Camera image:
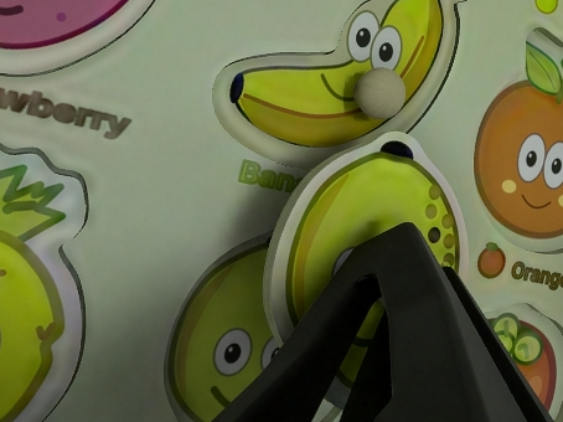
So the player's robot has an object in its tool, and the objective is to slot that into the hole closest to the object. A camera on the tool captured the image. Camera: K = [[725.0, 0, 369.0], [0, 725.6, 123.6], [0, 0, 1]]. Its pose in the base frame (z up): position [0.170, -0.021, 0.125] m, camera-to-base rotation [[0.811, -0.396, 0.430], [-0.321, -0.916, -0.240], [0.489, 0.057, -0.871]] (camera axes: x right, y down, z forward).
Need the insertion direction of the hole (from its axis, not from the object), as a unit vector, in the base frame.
[0.00, 0.00, -1.00]

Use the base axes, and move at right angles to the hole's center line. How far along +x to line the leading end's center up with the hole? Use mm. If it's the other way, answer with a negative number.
-20.2

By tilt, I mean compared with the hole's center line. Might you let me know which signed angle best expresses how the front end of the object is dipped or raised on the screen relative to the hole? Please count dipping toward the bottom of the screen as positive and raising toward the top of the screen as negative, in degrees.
+4.1°

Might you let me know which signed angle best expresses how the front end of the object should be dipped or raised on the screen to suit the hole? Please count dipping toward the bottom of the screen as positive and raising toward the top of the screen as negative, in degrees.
-4.1°

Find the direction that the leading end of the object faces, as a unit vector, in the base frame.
[-0.09, -0.04, -1.00]

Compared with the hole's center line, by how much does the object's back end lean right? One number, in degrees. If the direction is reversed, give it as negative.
3.9

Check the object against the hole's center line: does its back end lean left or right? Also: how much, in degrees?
Right, 3.9°

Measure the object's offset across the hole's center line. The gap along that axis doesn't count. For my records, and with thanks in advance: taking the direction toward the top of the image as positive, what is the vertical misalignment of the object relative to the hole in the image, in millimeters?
+21.6 mm

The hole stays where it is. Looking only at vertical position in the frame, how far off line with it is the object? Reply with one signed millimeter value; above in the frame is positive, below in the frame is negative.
+21.6 mm

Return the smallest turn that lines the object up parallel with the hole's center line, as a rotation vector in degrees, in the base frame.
[2, -5, 0]
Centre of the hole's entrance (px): (274, 346)
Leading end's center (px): (369, 268)
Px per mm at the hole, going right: 4.1
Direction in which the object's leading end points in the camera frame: [-0.55, 0.02, 0.84]
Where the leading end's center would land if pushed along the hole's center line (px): (325, 247)
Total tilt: 5.7°
